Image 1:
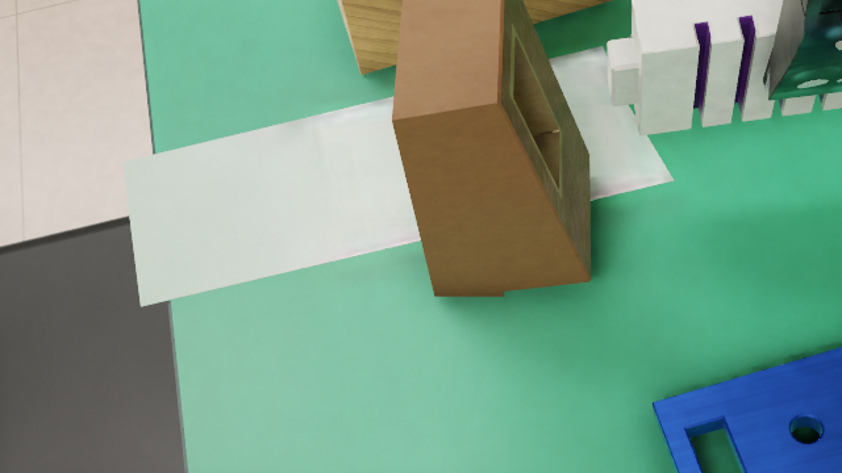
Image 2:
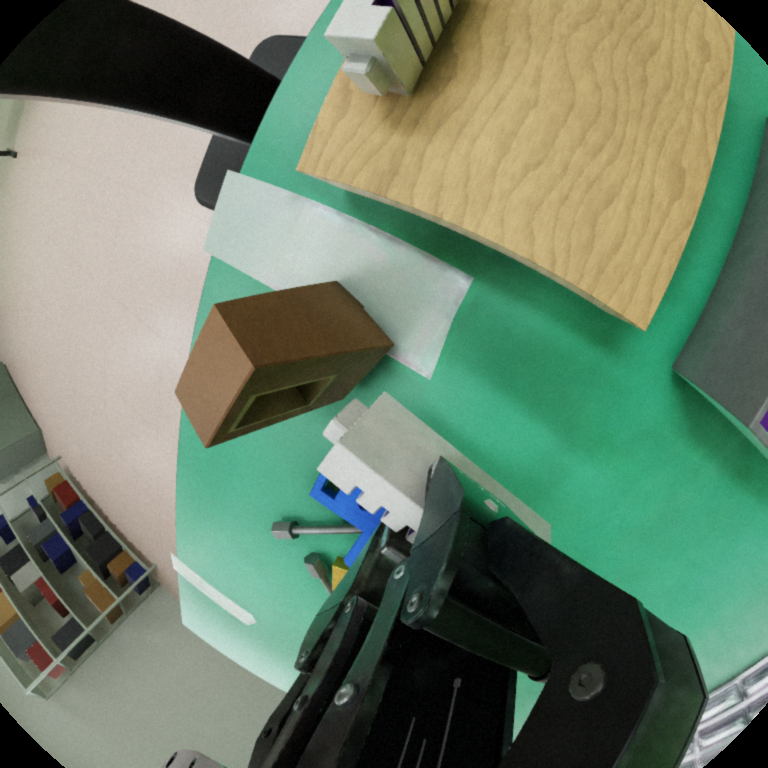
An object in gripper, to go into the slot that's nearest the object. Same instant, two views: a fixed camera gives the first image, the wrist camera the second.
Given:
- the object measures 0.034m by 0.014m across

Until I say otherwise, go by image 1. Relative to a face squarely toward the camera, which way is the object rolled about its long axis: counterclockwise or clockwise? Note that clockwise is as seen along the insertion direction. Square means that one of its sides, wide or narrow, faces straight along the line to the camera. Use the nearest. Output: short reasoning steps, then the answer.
Across its leading end, its midline runs from x=606, y=59 to x=611, y=89
Square to the camera, that would run from x=607, y=56 to x=611, y=92
So it's rolled about 33° clockwise
Final answer: clockwise

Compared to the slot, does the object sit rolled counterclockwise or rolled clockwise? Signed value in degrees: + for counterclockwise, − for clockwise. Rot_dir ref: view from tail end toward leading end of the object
+5

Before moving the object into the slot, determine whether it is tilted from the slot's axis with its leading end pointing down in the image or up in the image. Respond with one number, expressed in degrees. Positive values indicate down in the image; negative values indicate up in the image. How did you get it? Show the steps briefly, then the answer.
Leading end at x=609, y=74
30 mm back along its center line: x=747, y=54
If it were straight, that would be at x=748, y=50
The difference has a component of 3.1 px down in the image
At about 4.67 px/mm, that's 3.1 / 4.67 = 0.7 mm
Its tail end leans asin(0.7 / 30) = 1° that way, so its leading end points up in the image
Final answer: -1

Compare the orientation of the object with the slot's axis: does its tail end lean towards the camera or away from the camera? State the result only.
away

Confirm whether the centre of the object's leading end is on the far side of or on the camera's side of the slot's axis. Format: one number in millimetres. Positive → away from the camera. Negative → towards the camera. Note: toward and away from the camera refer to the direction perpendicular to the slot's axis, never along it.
+9.5

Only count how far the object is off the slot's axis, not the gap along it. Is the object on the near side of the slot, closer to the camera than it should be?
No

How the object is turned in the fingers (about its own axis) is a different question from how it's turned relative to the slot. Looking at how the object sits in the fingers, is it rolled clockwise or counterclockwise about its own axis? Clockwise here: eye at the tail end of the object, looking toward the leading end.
counterclockwise
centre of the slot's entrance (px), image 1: x=538, y=115
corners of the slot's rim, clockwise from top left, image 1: x=515, y=33, x=559, y=130, x=559, y=190, x=513, y=97
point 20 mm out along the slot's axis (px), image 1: x=629, y=100
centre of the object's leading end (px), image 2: x=338, y=415
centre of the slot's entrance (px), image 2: x=286, y=401
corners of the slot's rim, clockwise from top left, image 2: x=256, y=396, x=332, y=376, x=308, y=404, x=234, y=429
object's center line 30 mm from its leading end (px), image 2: x=414, y=476
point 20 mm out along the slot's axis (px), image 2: x=322, y=449
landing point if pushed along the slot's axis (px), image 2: x=310, y=378
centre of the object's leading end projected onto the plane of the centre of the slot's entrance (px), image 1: x=543, y=85

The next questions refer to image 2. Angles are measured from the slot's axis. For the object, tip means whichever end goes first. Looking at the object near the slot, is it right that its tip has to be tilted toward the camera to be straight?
No
